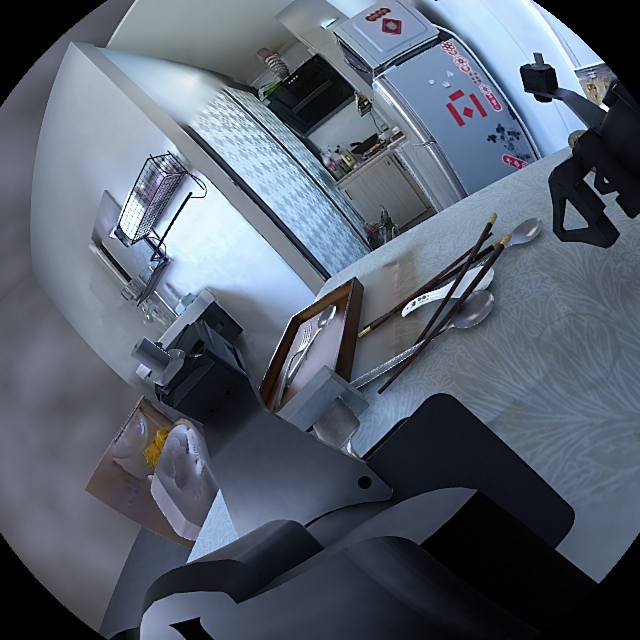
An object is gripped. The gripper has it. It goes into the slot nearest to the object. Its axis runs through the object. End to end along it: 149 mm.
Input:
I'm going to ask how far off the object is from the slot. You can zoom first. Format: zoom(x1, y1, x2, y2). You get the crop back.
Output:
zoom(280, 370, 400, 490)
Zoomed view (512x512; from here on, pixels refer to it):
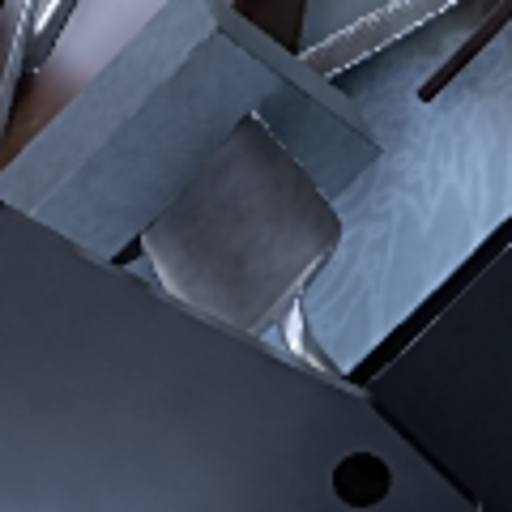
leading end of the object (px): (195, 174)
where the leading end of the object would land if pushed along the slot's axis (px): (189, 160)
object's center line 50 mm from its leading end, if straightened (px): (258, 326)
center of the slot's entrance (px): (170, 215)
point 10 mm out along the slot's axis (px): (180, 242)
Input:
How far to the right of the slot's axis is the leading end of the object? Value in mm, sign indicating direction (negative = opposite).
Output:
8.5
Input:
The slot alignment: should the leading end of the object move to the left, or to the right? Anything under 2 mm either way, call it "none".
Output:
left
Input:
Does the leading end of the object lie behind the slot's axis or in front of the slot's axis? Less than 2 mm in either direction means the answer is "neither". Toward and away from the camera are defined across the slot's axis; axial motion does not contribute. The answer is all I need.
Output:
in front
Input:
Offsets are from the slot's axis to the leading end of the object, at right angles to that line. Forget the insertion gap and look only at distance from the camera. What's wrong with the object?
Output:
Too close to the camera.
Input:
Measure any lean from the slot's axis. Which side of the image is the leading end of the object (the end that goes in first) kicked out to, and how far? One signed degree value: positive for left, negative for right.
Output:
8°
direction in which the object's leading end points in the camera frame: [-0.33, -0.19, 0.93]
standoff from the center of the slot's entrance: 5.6 mm
